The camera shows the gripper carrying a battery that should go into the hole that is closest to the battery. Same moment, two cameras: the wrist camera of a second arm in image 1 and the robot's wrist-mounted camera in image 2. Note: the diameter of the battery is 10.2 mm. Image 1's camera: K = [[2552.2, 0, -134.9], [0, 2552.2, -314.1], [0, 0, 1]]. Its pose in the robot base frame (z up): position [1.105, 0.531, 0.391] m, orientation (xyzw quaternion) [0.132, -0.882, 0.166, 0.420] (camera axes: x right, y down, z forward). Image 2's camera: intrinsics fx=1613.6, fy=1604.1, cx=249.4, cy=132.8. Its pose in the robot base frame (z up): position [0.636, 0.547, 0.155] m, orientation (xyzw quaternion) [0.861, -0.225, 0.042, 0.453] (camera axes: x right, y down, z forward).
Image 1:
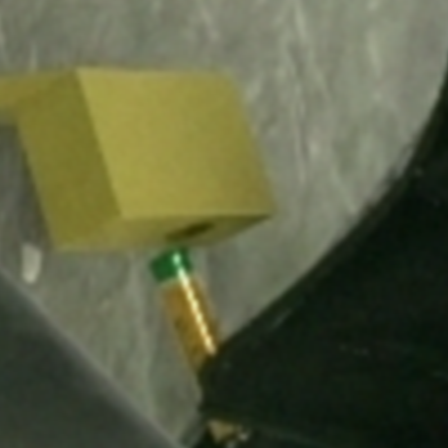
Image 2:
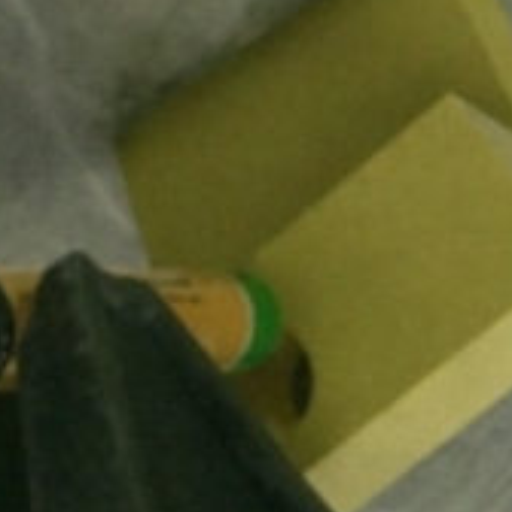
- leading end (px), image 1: (165, 250)
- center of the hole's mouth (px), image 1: (188, 232)
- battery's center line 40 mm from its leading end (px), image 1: (232, 419)
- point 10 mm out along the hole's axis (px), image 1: (201, 274)
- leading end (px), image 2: (245, 319)
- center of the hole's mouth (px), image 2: (252, 381)
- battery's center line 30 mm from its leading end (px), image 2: (64, 326)
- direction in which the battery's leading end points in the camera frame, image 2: [0.52, 0.08, 0.85]
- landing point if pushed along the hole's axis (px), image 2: (255, 320)
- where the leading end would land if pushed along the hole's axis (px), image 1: (161, 240)

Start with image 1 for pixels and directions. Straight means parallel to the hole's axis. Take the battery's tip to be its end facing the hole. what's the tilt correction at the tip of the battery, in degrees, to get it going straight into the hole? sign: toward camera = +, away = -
-7°

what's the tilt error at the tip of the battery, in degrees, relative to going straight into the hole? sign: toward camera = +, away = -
+7°

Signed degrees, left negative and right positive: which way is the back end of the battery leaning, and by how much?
+4°

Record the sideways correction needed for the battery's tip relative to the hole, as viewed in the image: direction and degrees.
Right, 4°

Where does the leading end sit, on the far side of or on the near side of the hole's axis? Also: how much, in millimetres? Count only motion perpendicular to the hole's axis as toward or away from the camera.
0.0 mm

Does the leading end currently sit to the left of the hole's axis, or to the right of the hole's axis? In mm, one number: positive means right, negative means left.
-6.3

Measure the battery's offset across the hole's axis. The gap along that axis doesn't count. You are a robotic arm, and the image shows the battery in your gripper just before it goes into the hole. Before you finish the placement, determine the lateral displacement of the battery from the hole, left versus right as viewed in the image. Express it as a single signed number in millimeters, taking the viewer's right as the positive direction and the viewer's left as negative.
-6.3 mm

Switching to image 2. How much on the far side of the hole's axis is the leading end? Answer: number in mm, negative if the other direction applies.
0.4

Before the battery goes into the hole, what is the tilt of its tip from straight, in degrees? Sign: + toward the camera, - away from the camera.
+7°
